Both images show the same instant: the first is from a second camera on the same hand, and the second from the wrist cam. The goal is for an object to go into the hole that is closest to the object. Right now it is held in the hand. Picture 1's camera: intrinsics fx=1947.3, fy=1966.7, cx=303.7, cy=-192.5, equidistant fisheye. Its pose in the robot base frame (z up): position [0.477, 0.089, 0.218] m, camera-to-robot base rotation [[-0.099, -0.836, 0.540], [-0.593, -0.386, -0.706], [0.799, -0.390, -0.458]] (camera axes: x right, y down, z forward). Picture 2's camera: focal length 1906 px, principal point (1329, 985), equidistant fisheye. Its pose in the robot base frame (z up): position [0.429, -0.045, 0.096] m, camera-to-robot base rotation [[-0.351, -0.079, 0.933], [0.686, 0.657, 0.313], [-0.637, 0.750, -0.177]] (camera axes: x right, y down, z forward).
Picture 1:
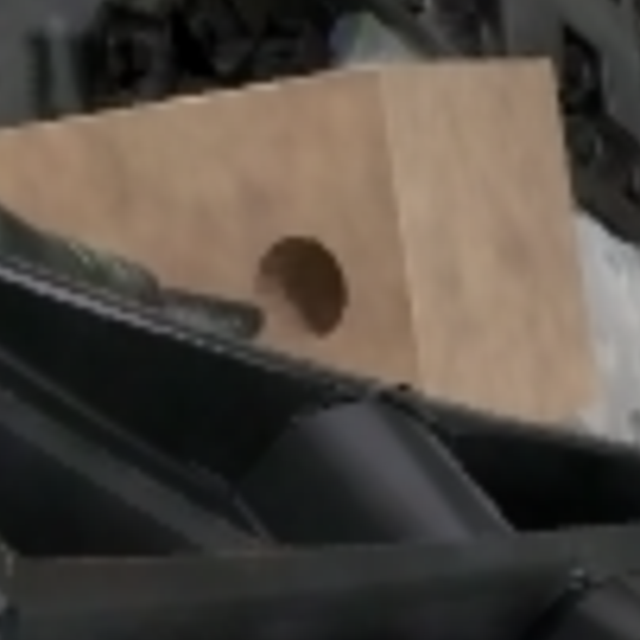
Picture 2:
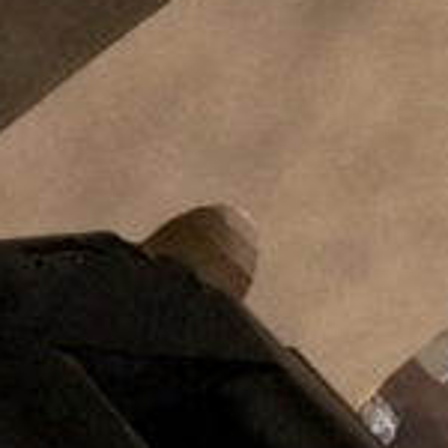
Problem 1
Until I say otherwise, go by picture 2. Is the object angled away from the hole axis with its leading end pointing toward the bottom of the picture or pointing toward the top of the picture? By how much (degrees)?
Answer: Up, 4 deg

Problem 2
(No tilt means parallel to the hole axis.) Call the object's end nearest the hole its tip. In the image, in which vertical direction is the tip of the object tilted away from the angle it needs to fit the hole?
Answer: Up

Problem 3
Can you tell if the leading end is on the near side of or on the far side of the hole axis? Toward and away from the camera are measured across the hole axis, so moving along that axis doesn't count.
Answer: Near side

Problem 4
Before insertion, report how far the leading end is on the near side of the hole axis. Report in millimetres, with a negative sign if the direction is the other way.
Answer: 2.4

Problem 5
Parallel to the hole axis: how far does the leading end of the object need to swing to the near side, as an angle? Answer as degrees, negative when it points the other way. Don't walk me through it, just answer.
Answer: -10

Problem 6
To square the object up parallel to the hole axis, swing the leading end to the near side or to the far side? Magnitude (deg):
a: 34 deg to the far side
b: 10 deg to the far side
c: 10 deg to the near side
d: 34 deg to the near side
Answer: b
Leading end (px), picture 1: (248, 321)
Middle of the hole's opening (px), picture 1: (300, 290)
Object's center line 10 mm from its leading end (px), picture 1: (198, 314)
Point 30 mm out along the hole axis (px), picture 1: (148, 318)
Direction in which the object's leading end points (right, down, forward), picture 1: [0.52, 0.29, 0.80]
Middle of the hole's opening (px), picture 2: (180, 291)
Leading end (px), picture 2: (270, 373)
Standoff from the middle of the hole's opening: 12.0 mm
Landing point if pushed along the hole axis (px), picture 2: (166, 273)
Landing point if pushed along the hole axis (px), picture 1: (304, 310)

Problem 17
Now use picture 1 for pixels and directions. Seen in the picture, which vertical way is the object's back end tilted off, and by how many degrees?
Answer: Up, 10°

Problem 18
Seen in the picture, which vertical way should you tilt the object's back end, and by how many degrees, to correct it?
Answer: Down, 10°
